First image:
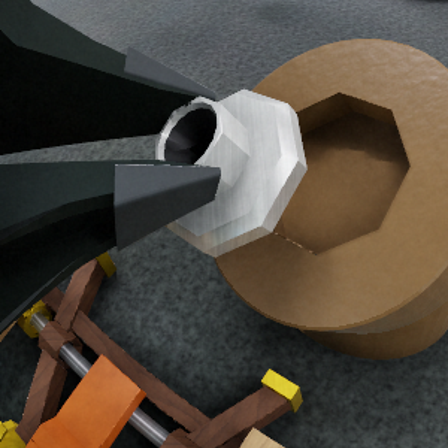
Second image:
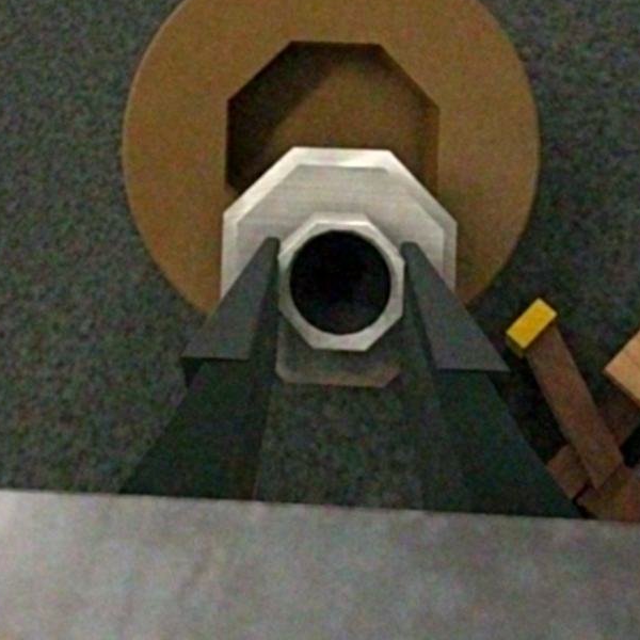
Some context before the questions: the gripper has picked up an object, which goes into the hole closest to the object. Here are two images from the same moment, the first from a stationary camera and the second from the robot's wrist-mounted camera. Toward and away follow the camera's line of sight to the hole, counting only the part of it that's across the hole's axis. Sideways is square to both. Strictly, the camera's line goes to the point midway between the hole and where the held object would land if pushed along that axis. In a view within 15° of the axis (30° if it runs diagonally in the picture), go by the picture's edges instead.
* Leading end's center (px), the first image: (233, 173)
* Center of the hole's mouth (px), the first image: (326, 168)
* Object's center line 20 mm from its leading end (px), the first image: (192, 141)
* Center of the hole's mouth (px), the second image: (332, 148)
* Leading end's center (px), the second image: (336, 260)
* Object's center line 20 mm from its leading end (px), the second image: (340, 282)
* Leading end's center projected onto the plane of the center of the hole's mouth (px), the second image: (328, 240)
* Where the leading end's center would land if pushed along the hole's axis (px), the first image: (268, 194)

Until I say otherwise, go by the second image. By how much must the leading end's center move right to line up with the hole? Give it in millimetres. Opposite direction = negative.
1

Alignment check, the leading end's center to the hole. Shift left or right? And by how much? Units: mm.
Right, 1 mm

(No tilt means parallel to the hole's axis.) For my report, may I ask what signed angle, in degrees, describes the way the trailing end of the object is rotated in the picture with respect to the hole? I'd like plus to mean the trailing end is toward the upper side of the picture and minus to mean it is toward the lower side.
+2°

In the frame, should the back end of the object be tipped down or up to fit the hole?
down

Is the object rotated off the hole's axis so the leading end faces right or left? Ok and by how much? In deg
Right, 4 degrees

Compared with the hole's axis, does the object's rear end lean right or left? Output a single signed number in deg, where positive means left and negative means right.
4

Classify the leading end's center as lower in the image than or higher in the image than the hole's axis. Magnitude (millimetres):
Lower, 22 mm

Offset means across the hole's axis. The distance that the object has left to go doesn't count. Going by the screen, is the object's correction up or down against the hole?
The correction is up on the screen.
